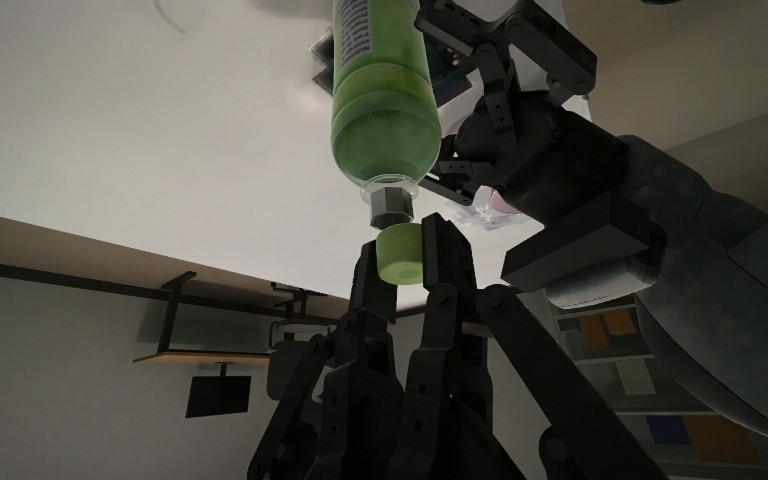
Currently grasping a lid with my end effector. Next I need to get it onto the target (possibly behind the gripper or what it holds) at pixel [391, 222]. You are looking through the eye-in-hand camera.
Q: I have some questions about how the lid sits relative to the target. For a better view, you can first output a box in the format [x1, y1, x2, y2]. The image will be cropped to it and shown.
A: [320, 140, 460, 280]
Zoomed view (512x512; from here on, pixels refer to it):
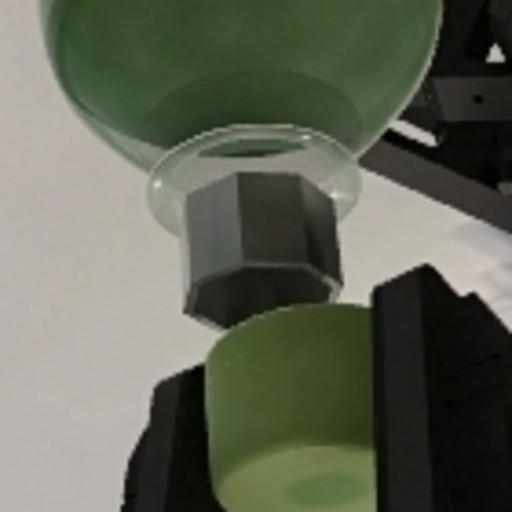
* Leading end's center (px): (316, 364)
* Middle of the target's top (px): (262, 300)
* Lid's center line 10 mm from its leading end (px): (322, 432)
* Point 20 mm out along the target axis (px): (271, 427)
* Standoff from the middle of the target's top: 16.3 mm
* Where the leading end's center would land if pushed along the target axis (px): (306, 255)
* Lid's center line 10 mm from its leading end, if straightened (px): (322, 435)

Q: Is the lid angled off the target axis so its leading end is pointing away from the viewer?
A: Yes

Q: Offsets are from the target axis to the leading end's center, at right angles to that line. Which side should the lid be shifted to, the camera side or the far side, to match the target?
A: The far side, 12.0 mm.

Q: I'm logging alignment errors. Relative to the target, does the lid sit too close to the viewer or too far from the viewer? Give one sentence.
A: It sits too close to the viewer.
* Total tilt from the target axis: 5°
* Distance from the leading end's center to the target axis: 13.7 mm
